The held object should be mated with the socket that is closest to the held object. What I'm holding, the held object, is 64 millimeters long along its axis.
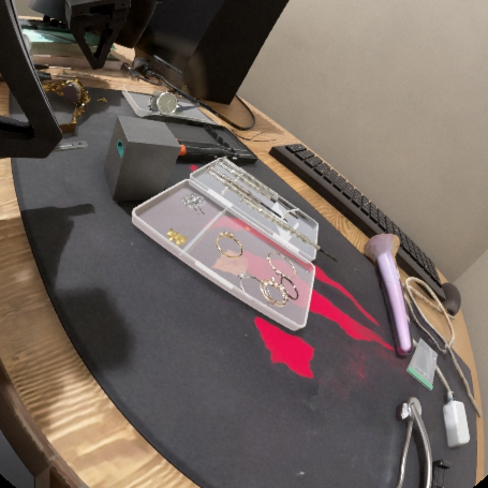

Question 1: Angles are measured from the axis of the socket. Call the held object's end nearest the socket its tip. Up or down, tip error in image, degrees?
Up 9°
